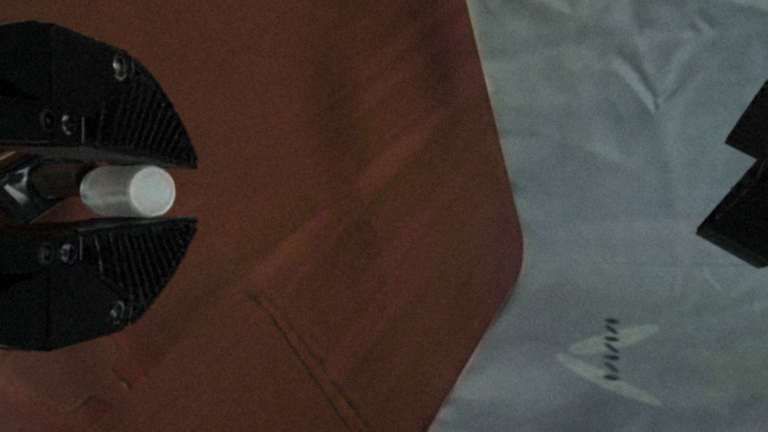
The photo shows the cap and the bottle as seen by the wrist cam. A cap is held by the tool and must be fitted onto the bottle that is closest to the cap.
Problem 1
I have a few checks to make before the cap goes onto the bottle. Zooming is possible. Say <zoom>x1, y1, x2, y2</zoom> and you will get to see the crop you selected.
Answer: <zoom>30, 120, 180, 270</zoom>
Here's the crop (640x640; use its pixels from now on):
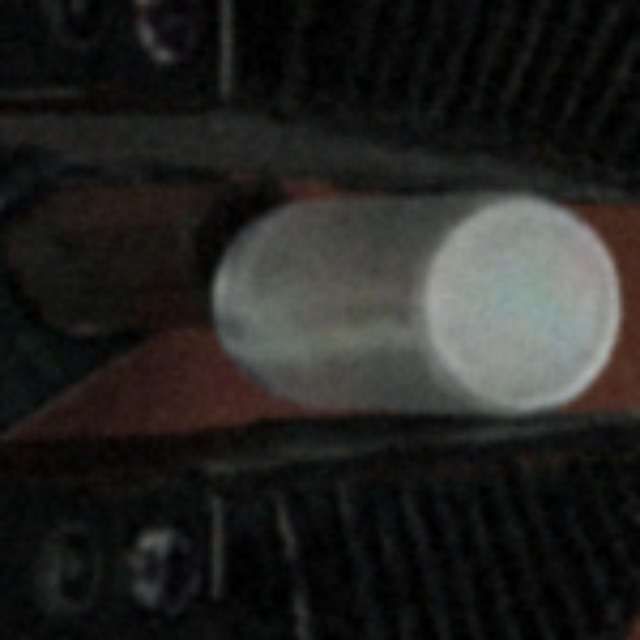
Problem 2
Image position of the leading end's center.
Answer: (321, 303)
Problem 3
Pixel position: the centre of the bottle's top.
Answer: (250, 253)
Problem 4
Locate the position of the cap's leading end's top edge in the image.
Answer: (317, 199)
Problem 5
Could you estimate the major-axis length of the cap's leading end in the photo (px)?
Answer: 211 px
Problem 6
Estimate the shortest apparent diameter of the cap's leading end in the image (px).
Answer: 205 px
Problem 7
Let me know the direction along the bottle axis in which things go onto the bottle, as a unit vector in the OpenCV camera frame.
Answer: [-0.81, -0.02, 0.59]
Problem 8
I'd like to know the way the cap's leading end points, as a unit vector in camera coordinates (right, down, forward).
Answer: [-0.78, -0.03, 0.63]
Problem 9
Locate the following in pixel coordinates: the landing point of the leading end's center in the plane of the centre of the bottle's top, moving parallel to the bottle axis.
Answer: (277, 303)
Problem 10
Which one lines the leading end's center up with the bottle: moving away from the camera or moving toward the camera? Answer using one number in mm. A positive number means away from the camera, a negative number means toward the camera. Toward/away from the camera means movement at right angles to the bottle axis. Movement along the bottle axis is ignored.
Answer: -2.0
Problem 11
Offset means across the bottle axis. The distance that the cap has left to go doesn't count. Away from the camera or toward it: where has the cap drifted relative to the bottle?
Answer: Away from it
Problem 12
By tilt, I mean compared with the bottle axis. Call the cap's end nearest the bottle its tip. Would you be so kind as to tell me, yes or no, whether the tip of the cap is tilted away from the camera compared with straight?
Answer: Yes
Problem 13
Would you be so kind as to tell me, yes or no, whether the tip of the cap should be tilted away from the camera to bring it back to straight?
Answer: No
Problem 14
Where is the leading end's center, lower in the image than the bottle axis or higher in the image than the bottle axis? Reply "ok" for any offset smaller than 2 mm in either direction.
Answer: Lower
